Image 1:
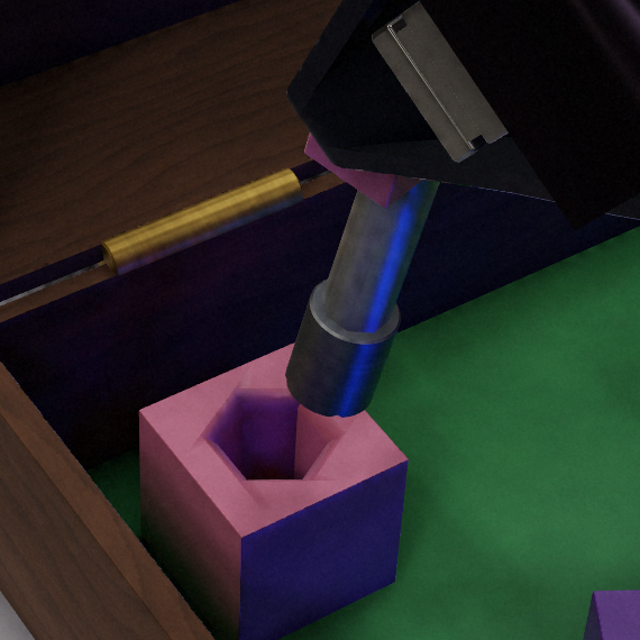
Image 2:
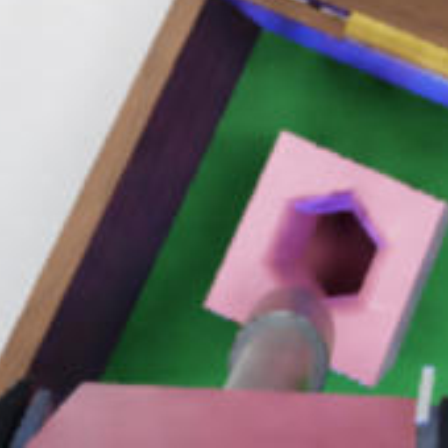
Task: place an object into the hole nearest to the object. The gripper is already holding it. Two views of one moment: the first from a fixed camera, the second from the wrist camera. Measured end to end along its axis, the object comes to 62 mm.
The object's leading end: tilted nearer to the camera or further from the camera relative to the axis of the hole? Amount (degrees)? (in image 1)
0 deg

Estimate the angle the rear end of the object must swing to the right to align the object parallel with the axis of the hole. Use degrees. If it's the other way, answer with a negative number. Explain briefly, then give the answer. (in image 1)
Leading end at [329, 384]
30 mm back along its center line: [389, 213]
If it were straight, that would be at [341, 206]
The difference has a component of 48.0 px to the right
At about 8.62 px/mm, that's 48.0 / 8.62 = 5.6 mm
Its rear end leans asin(5.6 / 30) = 11° that way, so its leading end points to the left
=> -11

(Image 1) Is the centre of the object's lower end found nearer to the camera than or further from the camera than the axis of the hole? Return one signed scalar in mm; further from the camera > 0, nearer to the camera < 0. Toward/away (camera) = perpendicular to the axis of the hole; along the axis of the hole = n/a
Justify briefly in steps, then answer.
Leading end at [329, 384], hole at [273, 434]
Gap along the axis ≈ 16.5 mm
Pushed straight in, it lands at [323, 472]
Its miss has a component of 35.0 px nearer to the camera
Scale that way ≈ 5.67 px/mm
Offset = 35.0 / 5.67 = 6.2 mm
=> -6.2
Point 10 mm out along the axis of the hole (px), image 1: [275, 381]
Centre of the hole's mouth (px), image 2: [325, 254]
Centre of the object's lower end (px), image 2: [289, 333]
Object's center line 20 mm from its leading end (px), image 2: [272, 379]
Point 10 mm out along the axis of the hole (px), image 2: [313, 255]
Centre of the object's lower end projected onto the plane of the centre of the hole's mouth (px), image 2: [311, 324]
